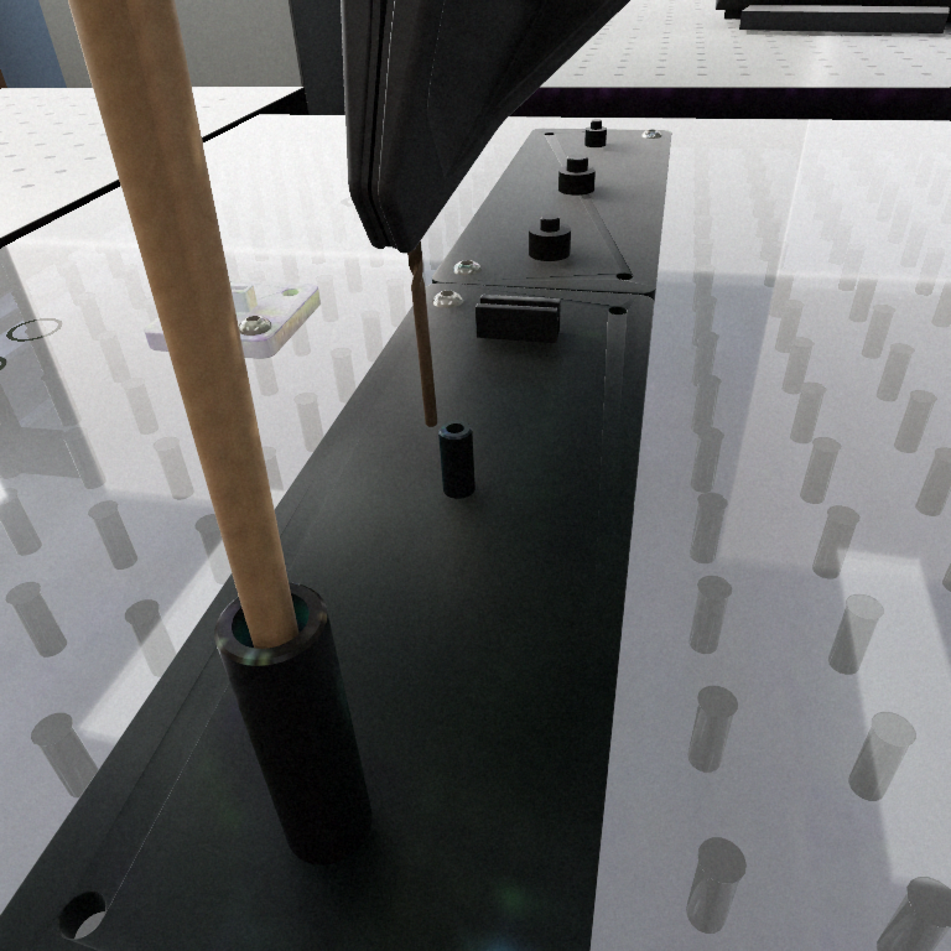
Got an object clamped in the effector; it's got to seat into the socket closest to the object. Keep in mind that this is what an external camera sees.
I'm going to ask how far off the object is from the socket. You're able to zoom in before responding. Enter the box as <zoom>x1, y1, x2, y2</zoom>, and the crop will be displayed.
<zoom>310, 260, 540, 490</zoom>
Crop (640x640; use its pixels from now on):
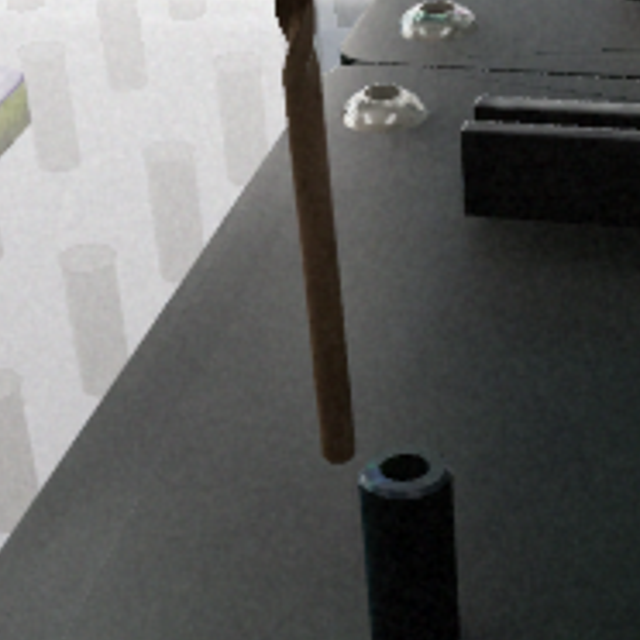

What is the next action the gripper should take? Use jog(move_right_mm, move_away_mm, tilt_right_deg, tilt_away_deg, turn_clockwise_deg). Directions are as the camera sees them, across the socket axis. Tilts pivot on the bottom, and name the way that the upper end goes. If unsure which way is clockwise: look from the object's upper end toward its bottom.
jog(4.3, 1.7, 0, 7, 0)

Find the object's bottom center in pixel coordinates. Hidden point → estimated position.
(339, 454)

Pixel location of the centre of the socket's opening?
(404, 467)

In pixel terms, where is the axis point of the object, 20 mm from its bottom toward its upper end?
(314, 200)

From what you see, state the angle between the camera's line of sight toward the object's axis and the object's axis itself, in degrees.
50

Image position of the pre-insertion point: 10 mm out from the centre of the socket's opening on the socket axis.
(396, 340)

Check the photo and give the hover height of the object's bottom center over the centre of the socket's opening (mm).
2.5

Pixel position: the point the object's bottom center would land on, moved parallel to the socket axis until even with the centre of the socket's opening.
(341, 486)

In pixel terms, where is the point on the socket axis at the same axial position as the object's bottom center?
(402, 436)
